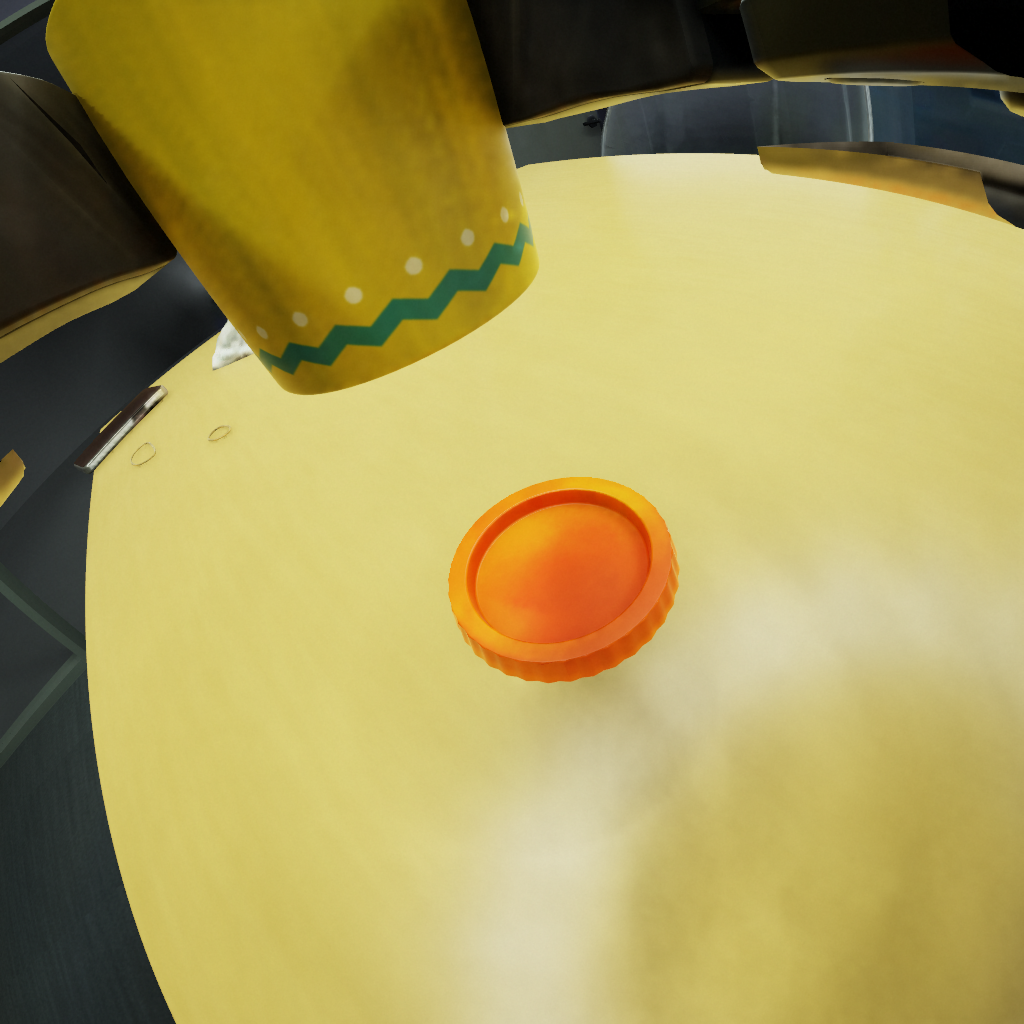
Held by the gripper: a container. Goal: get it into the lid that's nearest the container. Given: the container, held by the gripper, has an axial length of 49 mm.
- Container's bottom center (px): (403, 309)
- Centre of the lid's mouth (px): (555, 557)
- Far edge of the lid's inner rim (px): (528, 498)
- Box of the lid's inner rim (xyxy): [466, 490, 649, 640]
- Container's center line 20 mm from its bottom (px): (331, 162)
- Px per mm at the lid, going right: 4.9
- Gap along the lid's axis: 61.5 mm
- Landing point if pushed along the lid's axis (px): (536, 596)

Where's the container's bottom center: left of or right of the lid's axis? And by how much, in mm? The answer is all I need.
Left, 6.6 mm

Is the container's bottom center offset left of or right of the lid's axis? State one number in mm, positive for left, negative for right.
+6.6

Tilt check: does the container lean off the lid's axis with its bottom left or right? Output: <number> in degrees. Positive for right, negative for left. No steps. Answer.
+1

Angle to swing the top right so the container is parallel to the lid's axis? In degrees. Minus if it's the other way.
+1

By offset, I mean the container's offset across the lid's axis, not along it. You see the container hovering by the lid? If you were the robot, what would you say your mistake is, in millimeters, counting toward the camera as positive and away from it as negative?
+7.3 mm

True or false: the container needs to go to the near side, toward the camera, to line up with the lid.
False
